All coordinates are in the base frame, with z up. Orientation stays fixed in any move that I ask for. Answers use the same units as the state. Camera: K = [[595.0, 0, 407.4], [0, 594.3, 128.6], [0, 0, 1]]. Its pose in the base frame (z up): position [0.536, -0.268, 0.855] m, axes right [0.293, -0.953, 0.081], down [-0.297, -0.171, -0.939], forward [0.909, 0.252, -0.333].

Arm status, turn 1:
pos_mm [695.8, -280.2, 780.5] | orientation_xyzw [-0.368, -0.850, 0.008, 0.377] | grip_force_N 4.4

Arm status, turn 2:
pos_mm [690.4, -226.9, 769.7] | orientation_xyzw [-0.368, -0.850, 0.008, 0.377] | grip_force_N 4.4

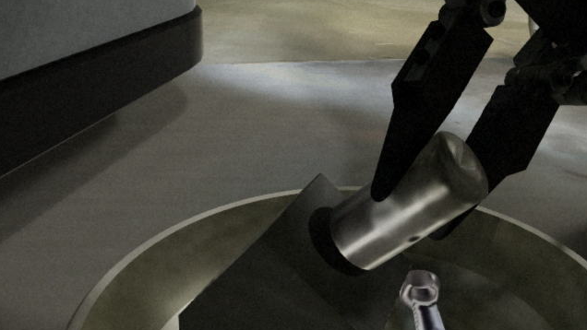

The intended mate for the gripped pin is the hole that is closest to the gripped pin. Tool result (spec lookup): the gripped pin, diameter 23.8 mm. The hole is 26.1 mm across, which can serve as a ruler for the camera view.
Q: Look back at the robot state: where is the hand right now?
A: [690.4, -226.9, 769.7]

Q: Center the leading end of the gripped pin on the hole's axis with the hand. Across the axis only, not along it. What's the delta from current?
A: [-2.4, 1.7, 1.4]

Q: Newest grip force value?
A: 4.4 N

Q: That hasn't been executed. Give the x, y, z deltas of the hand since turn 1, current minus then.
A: [-5.4, 53.3, -10.8]
